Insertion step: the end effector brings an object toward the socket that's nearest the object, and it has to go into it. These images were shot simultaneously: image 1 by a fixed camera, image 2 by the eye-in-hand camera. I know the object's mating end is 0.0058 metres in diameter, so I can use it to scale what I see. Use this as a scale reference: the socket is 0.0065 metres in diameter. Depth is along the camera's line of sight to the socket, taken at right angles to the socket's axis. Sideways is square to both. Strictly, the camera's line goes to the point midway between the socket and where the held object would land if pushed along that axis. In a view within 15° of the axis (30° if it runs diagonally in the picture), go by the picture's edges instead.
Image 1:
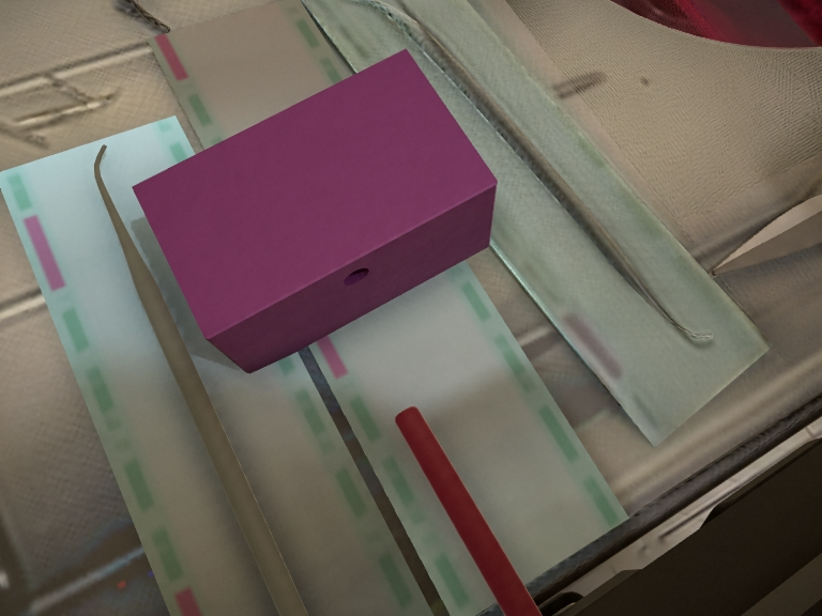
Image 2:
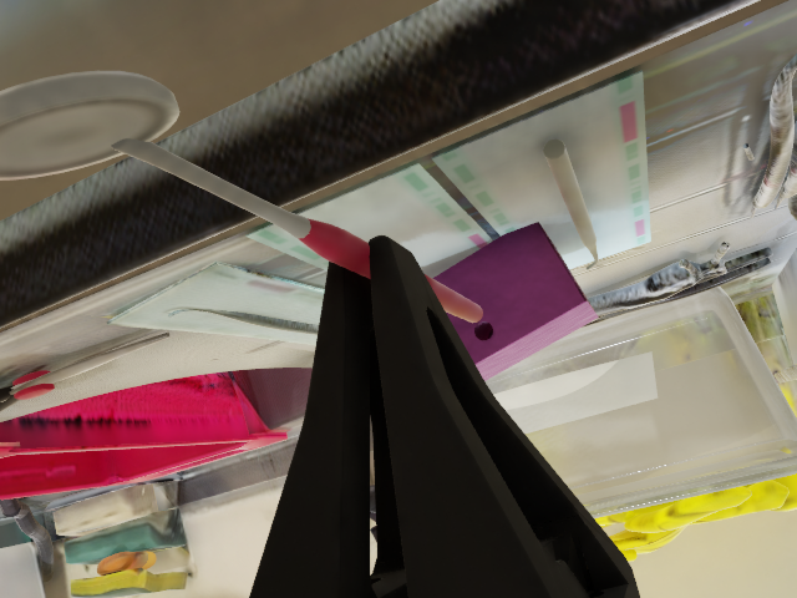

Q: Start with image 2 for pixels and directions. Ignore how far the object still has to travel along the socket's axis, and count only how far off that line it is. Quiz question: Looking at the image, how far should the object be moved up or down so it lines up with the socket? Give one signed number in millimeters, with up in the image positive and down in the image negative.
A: -3.6 mm

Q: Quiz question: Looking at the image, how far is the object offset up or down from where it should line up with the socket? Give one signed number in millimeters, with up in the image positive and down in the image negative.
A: +3.6 mm

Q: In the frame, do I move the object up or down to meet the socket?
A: down

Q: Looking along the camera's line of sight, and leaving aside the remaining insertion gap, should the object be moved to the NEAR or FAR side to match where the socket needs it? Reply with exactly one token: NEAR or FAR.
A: FAR

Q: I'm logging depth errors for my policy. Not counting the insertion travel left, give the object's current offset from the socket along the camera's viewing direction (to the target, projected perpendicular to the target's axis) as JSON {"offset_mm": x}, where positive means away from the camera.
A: {"offset_mm": -4.3}

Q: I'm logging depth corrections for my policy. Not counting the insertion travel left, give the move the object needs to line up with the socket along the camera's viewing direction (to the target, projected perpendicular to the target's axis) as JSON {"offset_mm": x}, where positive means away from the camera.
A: {"offset_mm": 4.3}
